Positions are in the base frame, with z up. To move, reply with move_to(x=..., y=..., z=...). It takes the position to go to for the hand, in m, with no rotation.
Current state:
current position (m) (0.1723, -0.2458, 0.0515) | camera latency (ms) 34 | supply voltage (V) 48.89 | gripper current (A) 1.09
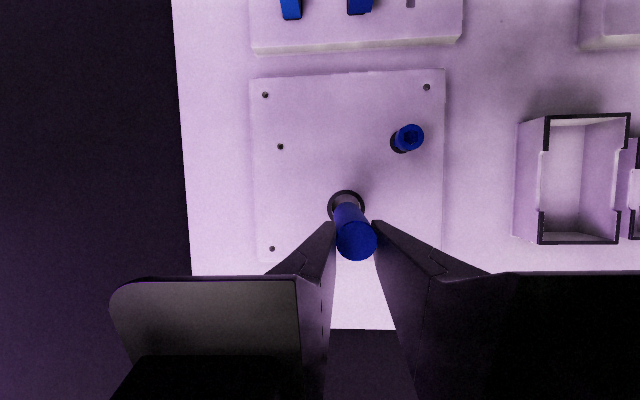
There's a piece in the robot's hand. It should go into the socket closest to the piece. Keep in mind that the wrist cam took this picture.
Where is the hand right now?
(0.1723, -0.2458, 0.0515)
